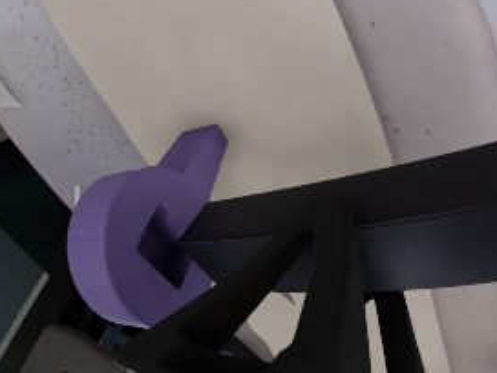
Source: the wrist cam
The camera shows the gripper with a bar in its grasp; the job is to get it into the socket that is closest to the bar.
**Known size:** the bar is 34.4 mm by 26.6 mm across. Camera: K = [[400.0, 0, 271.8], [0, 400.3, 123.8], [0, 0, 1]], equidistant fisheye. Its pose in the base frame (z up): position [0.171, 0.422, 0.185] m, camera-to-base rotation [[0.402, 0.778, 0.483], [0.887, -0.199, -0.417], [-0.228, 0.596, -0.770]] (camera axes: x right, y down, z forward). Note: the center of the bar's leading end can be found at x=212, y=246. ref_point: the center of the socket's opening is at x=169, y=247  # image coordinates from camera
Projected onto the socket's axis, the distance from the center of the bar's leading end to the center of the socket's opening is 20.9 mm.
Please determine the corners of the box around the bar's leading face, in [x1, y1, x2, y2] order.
[174, 201, 245, 290]

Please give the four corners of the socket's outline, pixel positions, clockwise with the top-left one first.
x=159, y=202, x=197, y=246, x=179, y=291, x=135, y=248

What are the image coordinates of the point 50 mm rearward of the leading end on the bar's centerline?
x=297, y=241

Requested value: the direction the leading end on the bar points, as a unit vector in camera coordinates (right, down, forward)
[-0.75, 0.25, 0.61]

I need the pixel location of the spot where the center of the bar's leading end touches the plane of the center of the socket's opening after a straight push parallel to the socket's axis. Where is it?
x=179, y=247

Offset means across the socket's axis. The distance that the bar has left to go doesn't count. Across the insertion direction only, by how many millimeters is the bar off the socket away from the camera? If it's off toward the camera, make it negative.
+7.5 mm

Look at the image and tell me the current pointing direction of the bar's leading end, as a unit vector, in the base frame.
[0.19, -0.97, -0.15]

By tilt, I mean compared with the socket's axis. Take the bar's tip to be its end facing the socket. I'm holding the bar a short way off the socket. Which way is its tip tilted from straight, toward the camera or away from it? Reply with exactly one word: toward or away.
away

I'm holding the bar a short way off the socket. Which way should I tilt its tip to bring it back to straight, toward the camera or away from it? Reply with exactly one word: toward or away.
toward

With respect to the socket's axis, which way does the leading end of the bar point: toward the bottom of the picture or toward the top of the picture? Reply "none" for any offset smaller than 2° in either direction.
none

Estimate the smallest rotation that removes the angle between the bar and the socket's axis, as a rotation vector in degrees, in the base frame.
[-9, 0, -11]

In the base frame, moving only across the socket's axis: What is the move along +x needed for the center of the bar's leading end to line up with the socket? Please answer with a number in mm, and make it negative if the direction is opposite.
-6.0

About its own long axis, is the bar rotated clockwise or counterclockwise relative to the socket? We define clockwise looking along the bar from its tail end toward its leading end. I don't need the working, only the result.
Clockwise

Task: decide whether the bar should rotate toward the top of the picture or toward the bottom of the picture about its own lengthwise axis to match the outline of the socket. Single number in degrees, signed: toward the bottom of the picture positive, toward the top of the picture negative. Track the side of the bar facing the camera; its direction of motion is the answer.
6.8

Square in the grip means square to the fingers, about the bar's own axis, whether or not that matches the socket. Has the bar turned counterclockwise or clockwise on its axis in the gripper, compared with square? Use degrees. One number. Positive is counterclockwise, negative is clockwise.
-6.0
